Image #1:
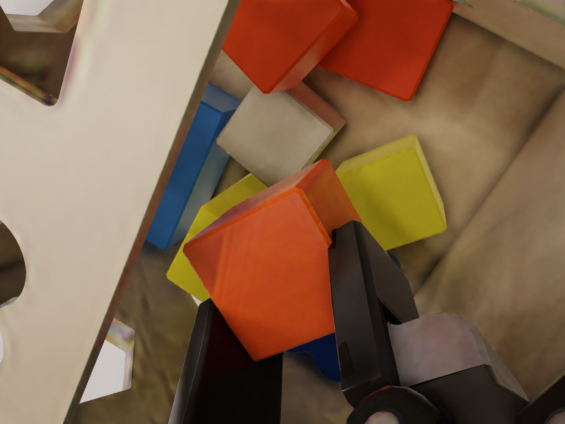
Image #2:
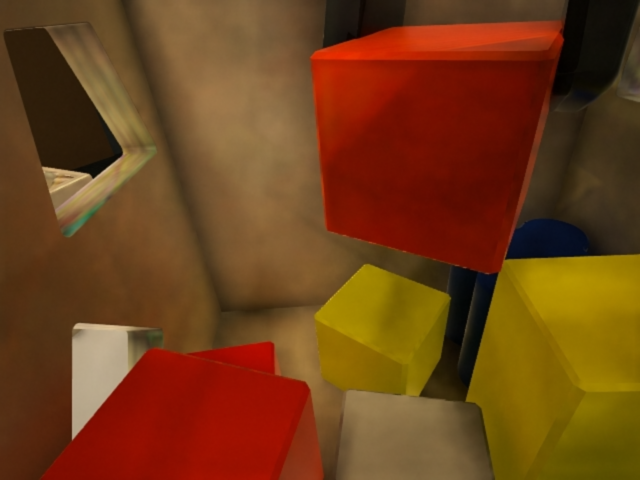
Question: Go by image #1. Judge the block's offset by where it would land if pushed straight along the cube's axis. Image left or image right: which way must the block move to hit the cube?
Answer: Image right
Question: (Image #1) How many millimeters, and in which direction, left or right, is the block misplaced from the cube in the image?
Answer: 17.3 mm, left
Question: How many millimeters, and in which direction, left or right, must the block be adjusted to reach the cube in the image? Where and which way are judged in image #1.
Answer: 17.3 mm, right
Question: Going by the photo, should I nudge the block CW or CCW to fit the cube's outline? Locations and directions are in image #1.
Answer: Nudge it 5.5° CW.
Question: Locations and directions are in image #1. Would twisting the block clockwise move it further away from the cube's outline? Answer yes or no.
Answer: No
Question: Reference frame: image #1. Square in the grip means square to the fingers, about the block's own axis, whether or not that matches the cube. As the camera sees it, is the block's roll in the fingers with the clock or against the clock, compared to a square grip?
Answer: with the clock
